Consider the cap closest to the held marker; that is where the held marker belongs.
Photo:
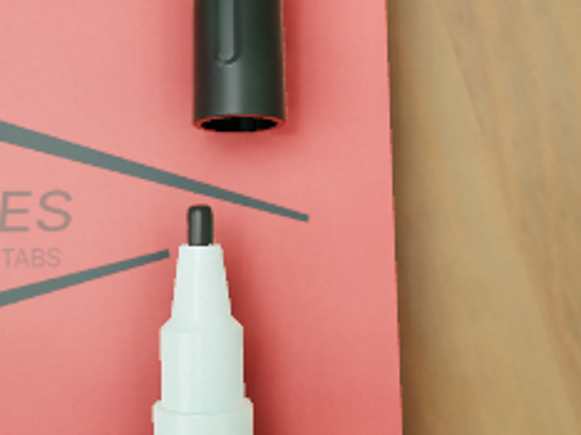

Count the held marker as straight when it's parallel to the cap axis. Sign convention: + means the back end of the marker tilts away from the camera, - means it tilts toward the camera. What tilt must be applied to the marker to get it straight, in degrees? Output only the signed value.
-6

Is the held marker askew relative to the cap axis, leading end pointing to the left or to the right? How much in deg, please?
0 degrees

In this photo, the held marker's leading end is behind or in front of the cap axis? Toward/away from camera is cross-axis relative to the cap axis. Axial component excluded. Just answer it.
in front

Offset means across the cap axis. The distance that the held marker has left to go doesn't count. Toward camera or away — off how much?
8 mm toward the camera.

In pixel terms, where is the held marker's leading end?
(199, 204)

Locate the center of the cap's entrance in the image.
(239, 124)

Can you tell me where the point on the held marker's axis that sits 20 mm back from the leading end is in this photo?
(201, 341)

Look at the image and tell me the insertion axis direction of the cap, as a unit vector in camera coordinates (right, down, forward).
[-0.02, -0.99, 0.14]

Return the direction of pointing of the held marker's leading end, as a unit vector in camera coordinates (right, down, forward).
[-0.02, -1.00, 0.03]

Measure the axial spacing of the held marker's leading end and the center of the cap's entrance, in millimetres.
14

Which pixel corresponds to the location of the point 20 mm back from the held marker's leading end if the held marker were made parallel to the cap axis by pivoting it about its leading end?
(201, 342)

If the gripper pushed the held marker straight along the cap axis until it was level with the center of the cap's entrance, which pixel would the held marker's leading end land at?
(198, 114)
